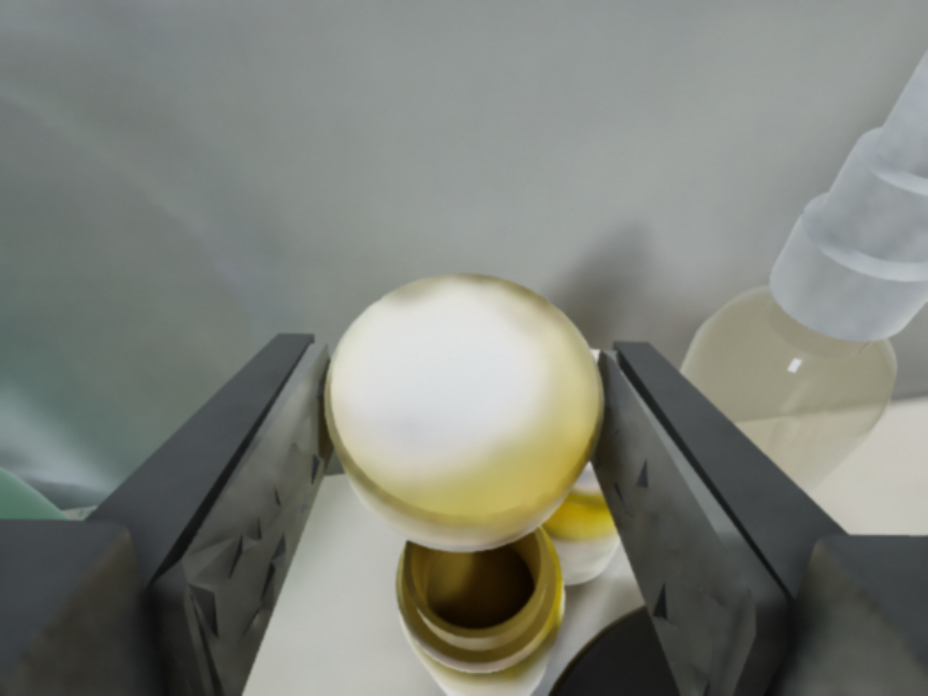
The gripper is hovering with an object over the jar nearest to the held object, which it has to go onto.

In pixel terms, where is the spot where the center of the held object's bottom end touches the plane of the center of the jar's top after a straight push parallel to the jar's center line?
(475, 528)

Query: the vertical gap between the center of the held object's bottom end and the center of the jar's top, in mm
37.2 mm

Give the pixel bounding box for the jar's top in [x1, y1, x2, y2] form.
[404, 489, 549, 637]

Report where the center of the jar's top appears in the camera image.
(475, 557)

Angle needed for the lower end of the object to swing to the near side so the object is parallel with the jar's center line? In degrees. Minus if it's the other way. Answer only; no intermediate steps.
9

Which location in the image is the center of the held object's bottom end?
(461, 427)

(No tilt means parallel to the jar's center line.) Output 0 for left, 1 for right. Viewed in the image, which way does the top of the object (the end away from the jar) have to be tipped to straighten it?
0

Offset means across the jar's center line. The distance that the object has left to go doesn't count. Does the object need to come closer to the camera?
Yes.

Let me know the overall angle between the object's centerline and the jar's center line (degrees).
10°
